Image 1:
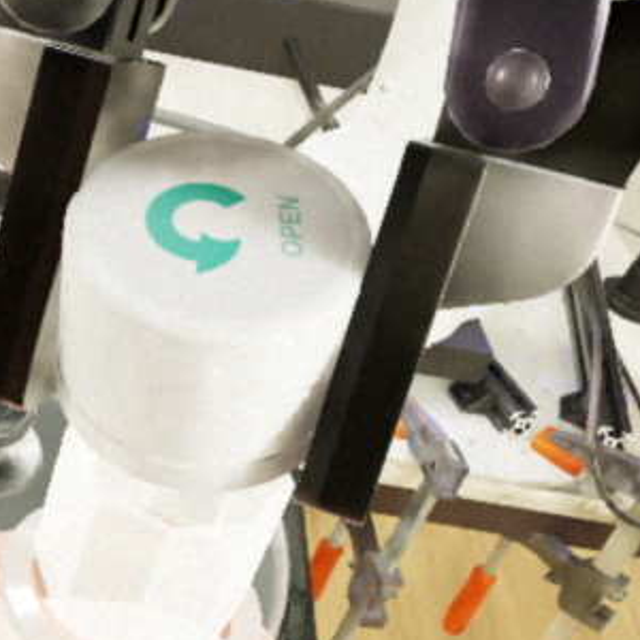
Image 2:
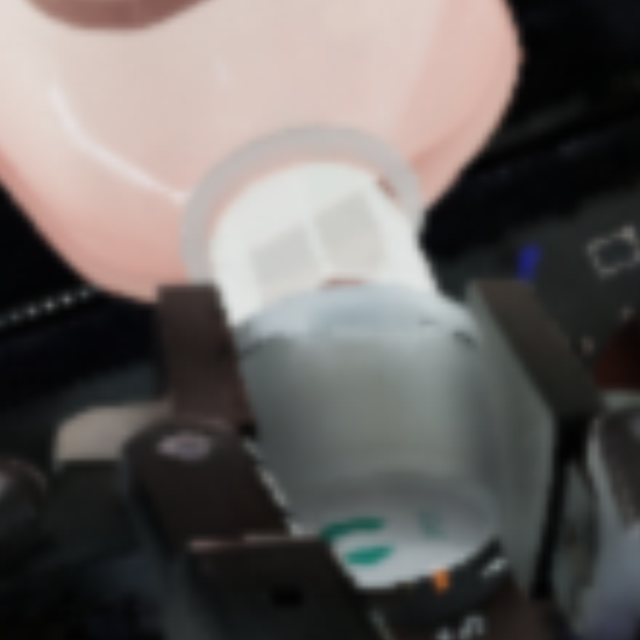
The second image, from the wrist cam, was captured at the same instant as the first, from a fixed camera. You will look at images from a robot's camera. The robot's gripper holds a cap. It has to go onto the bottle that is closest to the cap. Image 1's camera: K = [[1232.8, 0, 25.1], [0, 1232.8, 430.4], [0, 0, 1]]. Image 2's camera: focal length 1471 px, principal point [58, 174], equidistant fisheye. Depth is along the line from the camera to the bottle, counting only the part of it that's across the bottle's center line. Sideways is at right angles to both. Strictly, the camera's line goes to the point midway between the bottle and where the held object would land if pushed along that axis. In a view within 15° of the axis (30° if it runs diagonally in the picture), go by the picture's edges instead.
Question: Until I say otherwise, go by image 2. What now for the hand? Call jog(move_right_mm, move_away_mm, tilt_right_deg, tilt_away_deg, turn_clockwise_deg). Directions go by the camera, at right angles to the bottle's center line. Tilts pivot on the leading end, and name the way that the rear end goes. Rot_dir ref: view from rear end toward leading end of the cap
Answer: jog(0.0, 5.6, 10, -11, 0)
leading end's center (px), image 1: [195, 379]
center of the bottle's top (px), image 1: [179, 454]
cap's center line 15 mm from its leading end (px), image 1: [209, 282]
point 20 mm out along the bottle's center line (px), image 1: [233, 310]
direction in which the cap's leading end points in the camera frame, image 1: [0.01, 0.62, 0.78]
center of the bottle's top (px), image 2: [344, 348]
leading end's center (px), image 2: [347, 356]
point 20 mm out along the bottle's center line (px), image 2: [387, 472]
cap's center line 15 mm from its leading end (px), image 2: [362, 472]
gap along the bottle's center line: 6.5 mm
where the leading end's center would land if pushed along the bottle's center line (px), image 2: [334, 318]
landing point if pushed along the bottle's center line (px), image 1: [179, 422]
